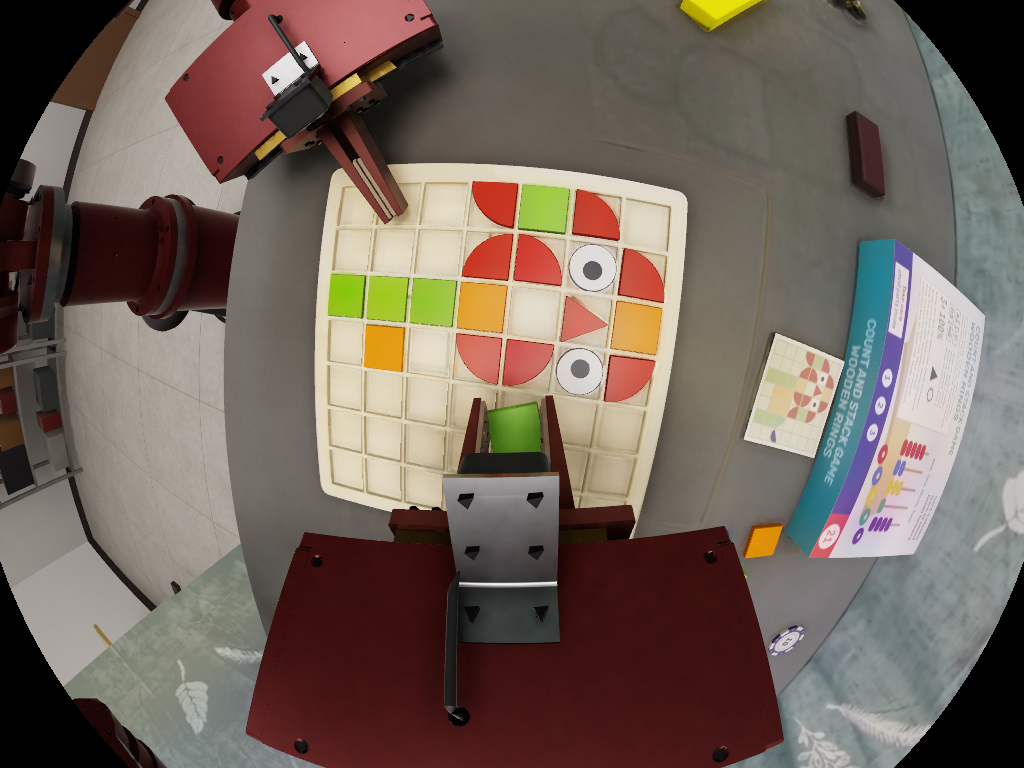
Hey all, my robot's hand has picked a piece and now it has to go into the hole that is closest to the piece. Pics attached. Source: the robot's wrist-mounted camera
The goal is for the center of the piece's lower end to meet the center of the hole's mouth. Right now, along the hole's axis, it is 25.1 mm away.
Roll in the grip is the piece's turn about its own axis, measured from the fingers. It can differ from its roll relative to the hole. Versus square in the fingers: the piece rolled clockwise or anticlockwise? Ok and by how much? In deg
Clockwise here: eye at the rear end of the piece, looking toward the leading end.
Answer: Anticlockwise, 9°
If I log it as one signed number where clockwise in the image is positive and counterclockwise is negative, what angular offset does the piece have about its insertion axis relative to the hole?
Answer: -18°
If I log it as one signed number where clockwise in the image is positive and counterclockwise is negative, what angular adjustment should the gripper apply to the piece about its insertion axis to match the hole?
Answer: 18°
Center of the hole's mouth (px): x=521, y=417
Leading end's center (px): x=516, y=430
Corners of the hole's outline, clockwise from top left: x=500, y=390, x=547, y=397, x=540, y=442, x=495, y=435
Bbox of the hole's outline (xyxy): [495, 390, 547, 442]
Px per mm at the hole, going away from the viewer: 1.7
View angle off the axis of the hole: 17°
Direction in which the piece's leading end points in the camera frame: [0.04, -0.19, 0.98]
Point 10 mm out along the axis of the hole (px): x=519, y=422
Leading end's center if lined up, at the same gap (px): x=516, y=430
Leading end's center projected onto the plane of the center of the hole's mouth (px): x=520, y=417
